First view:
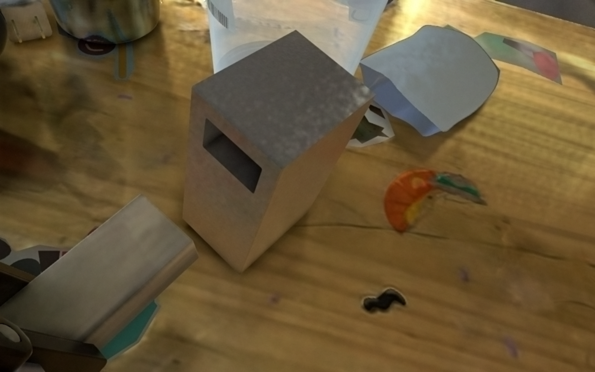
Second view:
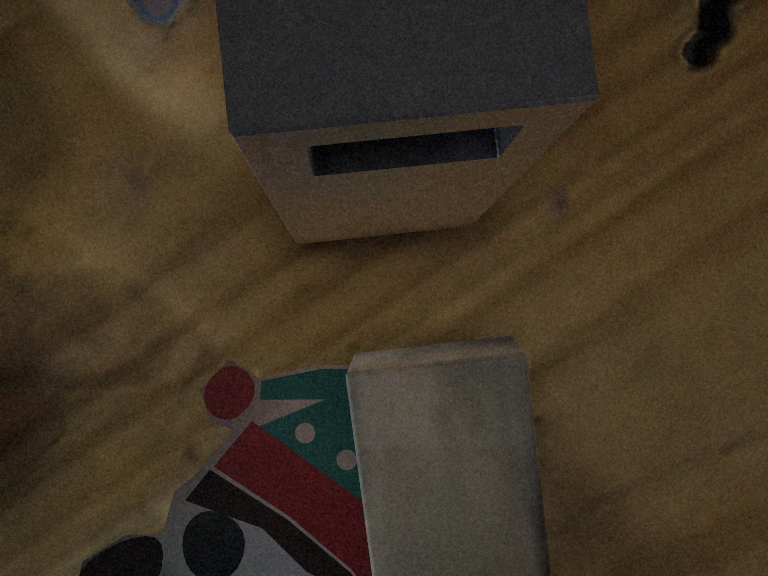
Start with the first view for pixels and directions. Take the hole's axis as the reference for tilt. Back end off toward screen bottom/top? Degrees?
Toward screen bottom, 5°
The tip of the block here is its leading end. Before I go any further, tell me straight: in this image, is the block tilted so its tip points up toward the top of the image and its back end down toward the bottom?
Yes
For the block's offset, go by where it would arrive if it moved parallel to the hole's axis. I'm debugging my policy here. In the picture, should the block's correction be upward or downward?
Upward
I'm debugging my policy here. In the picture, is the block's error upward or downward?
Downward
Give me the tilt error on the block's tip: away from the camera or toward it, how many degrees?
Toward the camera, 8°
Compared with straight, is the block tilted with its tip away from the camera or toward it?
It's tilted with its tip toward the camera.
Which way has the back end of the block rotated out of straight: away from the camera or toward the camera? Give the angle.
Away from the camera, 8°
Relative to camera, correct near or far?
Near
